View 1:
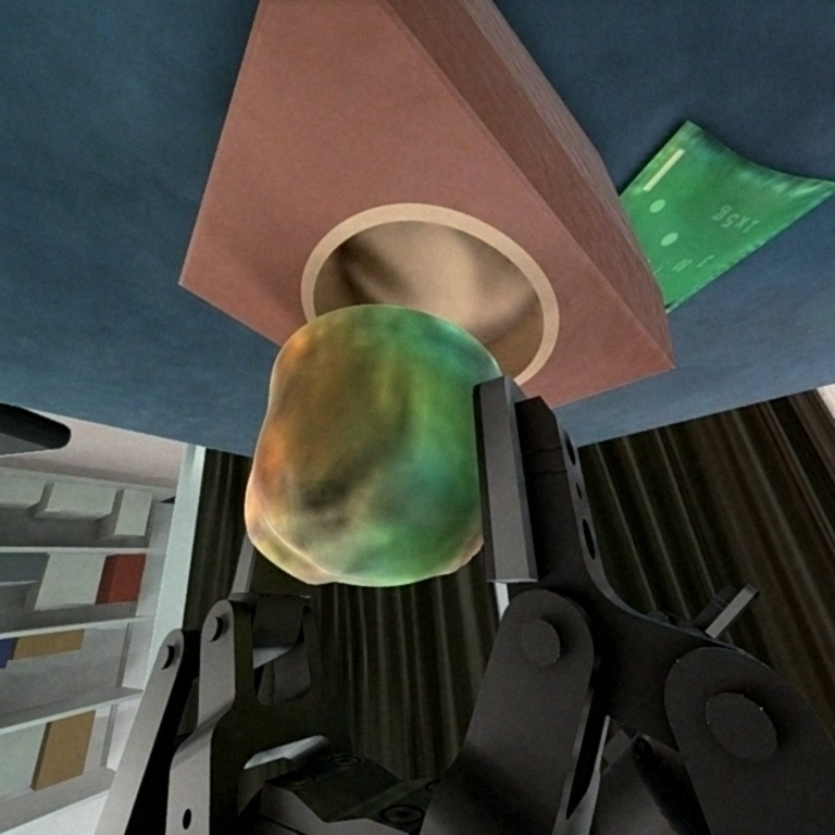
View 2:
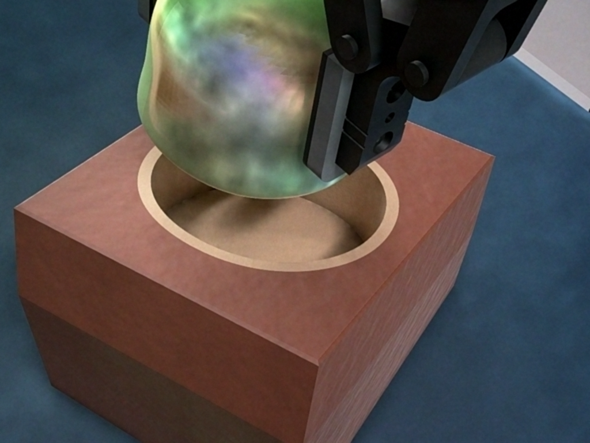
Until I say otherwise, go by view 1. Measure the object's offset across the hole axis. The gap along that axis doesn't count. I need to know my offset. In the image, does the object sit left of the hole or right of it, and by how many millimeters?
Left of it, 4.6 mm
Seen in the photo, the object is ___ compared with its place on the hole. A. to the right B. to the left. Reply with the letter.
B
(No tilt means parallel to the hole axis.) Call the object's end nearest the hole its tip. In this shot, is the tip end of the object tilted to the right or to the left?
It's tilted to the left.
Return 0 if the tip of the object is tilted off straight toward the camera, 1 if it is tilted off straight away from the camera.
1
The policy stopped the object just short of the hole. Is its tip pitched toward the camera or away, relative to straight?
Its tip is pitched away from the camera.
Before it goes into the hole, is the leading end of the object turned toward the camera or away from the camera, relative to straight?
away
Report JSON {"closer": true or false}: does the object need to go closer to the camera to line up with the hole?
{"closer": true}
